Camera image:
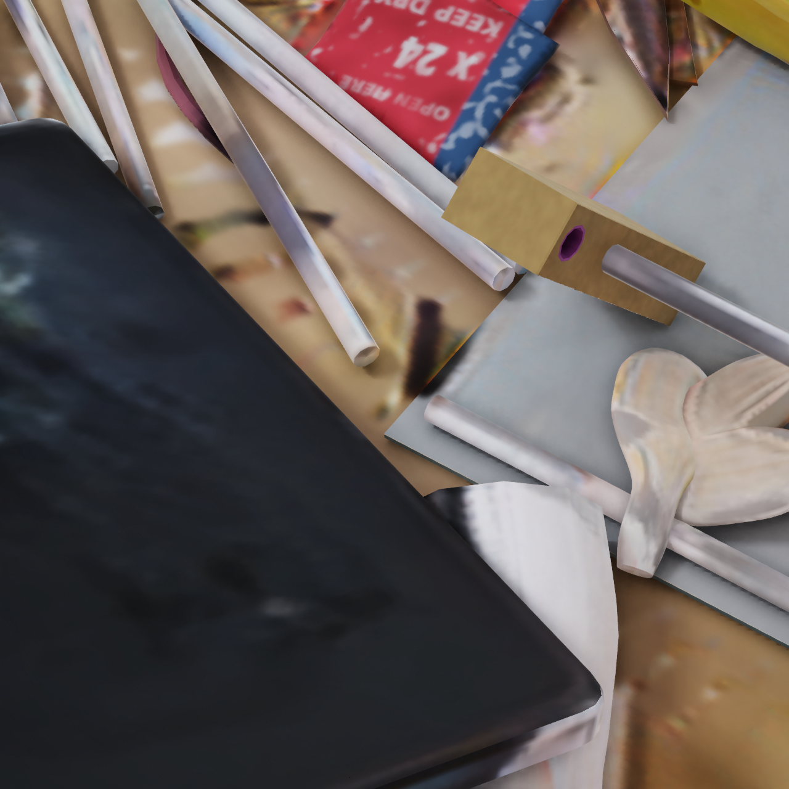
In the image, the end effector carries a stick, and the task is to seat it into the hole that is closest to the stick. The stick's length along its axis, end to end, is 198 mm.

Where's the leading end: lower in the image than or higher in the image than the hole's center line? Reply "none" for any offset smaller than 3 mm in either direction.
none
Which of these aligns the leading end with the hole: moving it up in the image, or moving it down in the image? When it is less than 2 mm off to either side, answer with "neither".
neither
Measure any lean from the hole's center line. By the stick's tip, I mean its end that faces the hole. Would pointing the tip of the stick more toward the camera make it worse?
No
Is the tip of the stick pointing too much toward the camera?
No
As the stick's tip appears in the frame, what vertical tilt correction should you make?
Tip tilted up
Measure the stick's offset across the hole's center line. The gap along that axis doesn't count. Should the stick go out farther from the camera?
Yes
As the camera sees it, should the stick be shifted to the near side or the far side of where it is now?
the far side
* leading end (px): (610, 258)
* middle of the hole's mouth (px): (571, 243)
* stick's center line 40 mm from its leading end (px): (756, 332)
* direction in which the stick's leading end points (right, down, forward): [-0.75, -0.43, 0.50]
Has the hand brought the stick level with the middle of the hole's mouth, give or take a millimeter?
no
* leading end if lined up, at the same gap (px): (609, 265)
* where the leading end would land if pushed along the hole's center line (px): (572, 235)
